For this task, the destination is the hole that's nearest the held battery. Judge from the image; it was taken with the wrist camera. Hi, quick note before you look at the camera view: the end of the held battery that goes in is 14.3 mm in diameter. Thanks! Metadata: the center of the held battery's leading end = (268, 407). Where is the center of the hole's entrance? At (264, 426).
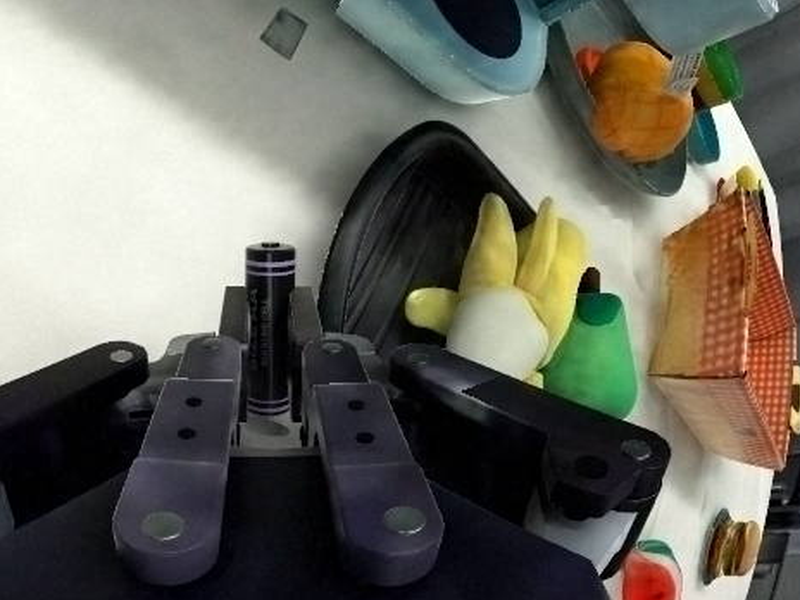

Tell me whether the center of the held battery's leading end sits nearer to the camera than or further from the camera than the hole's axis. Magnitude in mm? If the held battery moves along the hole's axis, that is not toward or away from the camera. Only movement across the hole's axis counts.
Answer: further, 10 mm
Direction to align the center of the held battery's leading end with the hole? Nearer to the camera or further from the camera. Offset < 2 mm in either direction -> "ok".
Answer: nearer
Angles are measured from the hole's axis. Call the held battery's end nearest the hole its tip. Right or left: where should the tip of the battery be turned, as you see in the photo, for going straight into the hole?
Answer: left
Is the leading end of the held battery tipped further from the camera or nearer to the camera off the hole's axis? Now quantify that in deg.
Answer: further, 11 degrees
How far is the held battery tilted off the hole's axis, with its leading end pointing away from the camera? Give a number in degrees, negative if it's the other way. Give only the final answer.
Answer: 11
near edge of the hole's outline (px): (262, 434)
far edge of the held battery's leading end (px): (269, 397)
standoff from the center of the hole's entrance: 3 mm
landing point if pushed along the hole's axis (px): (265, 416)
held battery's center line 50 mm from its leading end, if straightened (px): (303, 245)
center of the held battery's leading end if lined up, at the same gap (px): (266, 416)
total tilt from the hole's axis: 15 degrees
